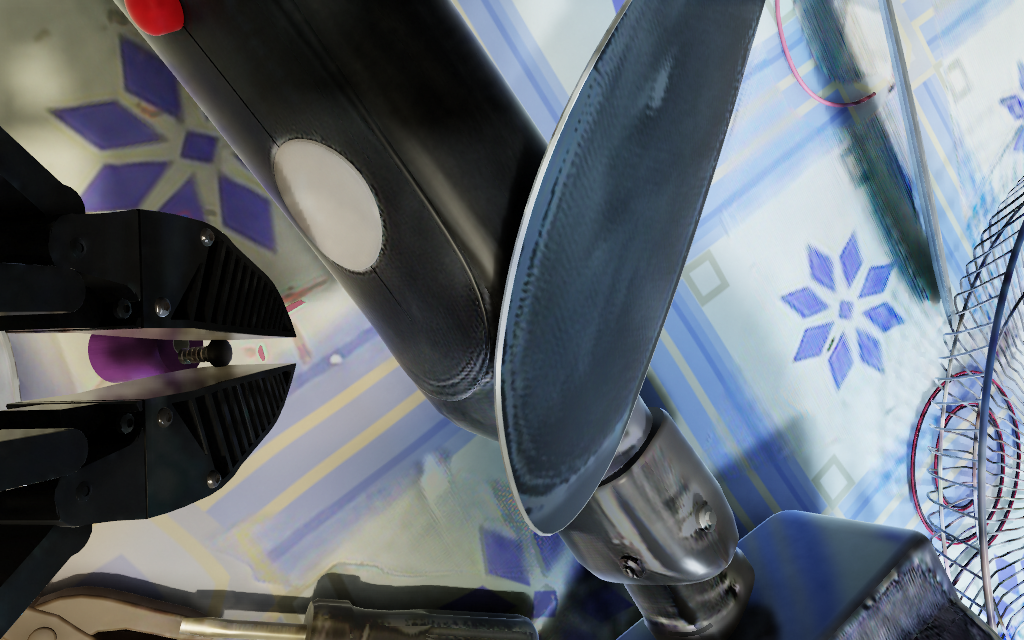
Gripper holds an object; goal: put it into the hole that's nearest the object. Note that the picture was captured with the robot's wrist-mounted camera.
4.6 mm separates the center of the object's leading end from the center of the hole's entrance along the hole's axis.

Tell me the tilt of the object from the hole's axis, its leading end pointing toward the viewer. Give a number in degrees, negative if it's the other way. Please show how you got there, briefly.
If it were straight, the object would be seen about 50° from end-on
It's seen about 47° from end-on
Its back end leans 50 - 47 = 3° toward the viewer, so its leading end points away from the viewer
Final answer: -3
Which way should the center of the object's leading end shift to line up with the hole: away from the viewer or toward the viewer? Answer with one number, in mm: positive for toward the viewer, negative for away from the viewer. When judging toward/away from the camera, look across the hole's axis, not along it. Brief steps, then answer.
Leading end at [178, 356], hole at [181, 343]
Gap along the axis ≈ 4.6 mm
Pushed straight in, it lands at [164, 358]
Its miss has a component of 18.7 px toward the viewer
Scale that way ≈ 2.54 px/mm
Offset = 18.7 / 2.54 = 7.4 mm
Final answer: -7.4
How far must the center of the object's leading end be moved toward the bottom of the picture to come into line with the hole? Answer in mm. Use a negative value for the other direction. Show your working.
Leading end at [178, 356], hole at [181, 343]
Gap along the axis ≈ 4.6 mm
Pushed straight in, it lands at [164, 358]
Its miss has a component of 12.8 px toward the bottom of the picture
Scale that way ≈ 3.47 px/mm
Offset = 12.8 / 3.47 = 3.7 mm
Final answer: -3.7
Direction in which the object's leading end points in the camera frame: [-0.96, 0.09, 0.28]
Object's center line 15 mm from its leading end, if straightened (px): [224, 351]
